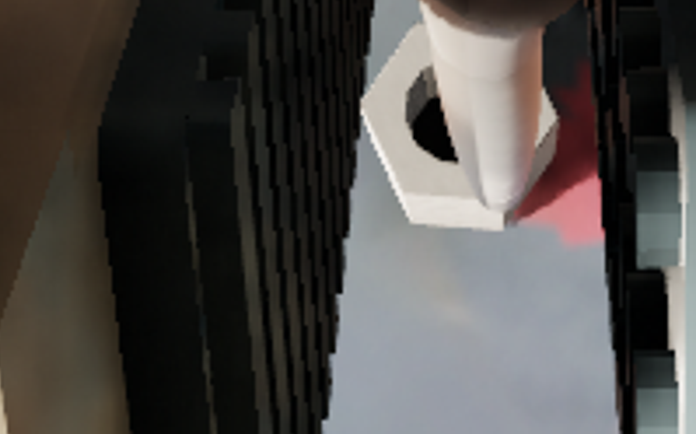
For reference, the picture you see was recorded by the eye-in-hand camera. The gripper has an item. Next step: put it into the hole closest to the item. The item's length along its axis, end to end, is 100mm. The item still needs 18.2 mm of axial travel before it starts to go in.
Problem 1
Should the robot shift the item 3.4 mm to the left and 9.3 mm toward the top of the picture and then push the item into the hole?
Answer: Yes. It's already straight, so go ahead.
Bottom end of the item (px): [498, 189]
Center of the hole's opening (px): [458, 110]
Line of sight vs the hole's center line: 10°
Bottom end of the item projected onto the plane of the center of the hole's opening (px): [499, 218]
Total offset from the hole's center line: 9.9 mm
